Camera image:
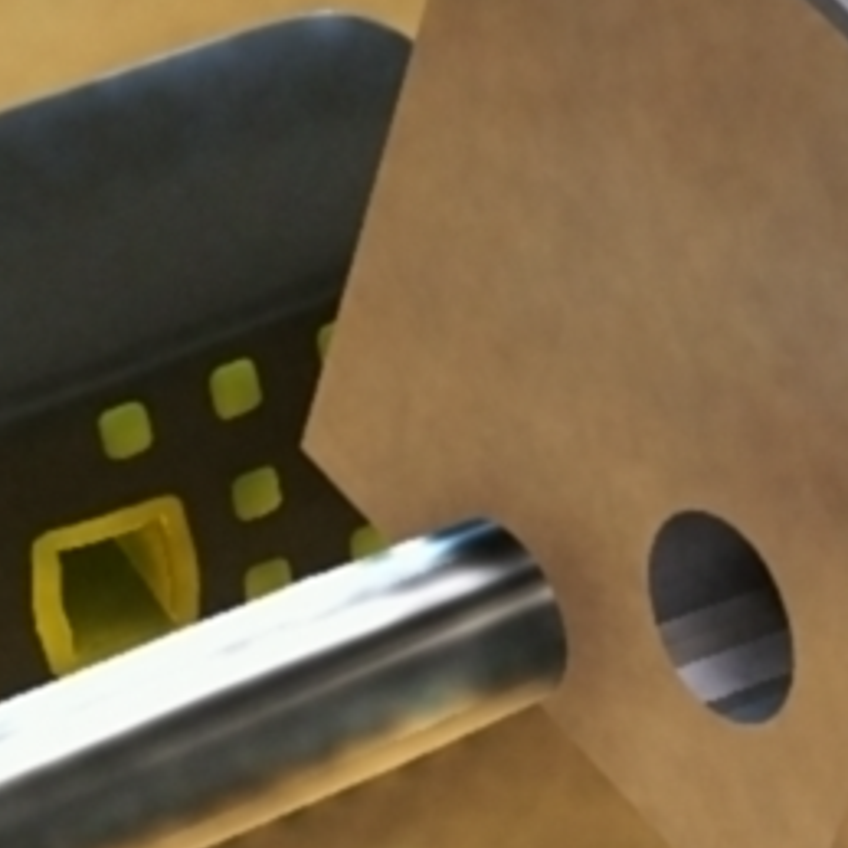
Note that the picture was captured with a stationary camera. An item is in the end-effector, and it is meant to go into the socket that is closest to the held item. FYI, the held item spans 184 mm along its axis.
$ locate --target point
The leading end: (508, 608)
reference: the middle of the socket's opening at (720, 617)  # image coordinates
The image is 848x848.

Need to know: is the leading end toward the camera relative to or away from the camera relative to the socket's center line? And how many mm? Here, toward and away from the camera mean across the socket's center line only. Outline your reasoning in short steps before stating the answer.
Leading end at (508, 608), socket at (720, 617)
Gap along the axis ≈ 8.8 mm
Pushed straight in, it lands at (670, 551)
Its miss has a component of 25.4 px away from the camera
Scale that way ≈ 14.47 px/mm
Offset = 25.4 / 14.47 = 1.8 mm
Final answer: away, 1.8 mm

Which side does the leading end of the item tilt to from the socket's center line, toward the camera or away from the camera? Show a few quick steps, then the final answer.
If it were straight, the item would be seen about 55° from end-on
It's seen about 59° from end-on
Its back end leans 59 - 55 = 4° away from the camera, so its leading end points toward the camera
Final answer: toward

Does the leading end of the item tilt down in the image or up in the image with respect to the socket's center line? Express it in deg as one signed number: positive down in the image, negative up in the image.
-2

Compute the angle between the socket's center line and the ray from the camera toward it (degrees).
53°

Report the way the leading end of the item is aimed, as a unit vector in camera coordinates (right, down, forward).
[0.80, -0.33, 0.50]

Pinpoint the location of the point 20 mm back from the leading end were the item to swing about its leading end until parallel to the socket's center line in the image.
(114, 746)
